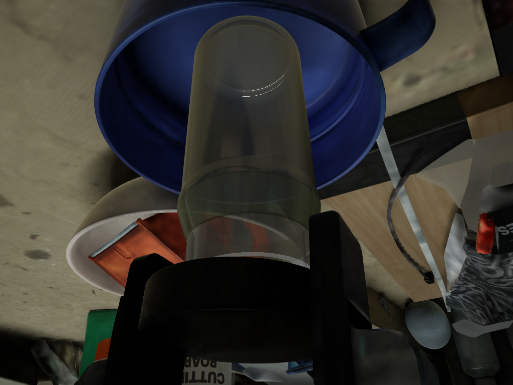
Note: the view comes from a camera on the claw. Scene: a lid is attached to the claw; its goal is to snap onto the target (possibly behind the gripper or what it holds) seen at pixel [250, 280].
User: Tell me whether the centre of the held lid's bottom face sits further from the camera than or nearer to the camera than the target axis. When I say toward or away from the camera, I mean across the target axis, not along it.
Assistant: nearer
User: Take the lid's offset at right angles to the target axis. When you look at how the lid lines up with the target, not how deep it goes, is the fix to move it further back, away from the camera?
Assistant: Yes
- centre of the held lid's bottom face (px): (243, 297)
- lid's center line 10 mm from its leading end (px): (241, 336)
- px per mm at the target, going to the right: 3.3
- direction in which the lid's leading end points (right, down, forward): [0.03, -0.83, 0.55]
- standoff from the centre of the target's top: 0.0109 m
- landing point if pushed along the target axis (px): (243, 258)
